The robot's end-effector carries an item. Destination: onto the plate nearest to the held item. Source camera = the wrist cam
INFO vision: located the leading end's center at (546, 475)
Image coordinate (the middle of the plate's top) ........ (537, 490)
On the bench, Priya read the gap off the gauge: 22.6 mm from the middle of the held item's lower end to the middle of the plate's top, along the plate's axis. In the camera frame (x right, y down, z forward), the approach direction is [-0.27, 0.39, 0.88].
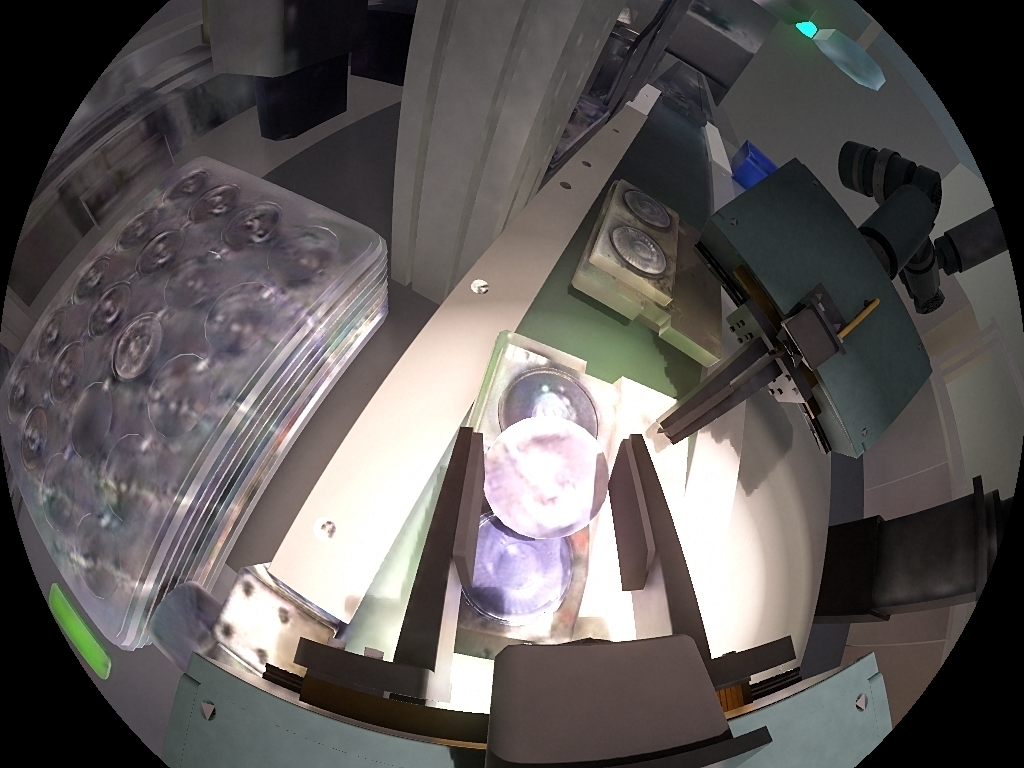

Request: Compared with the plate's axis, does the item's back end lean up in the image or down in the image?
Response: up

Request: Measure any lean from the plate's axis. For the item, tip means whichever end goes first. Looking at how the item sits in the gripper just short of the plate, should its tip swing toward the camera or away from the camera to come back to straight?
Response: Its tip should swing 15° toward the camera.

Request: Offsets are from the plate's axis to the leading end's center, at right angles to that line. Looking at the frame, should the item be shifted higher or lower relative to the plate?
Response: Lower

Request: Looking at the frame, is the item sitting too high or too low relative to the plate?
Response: Too high

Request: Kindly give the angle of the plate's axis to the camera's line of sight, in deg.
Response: 21

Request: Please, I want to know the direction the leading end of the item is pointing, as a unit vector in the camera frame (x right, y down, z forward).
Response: [0.01, 0.44, 0.90]

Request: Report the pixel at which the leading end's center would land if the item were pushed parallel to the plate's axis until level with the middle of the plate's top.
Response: (526, 484)
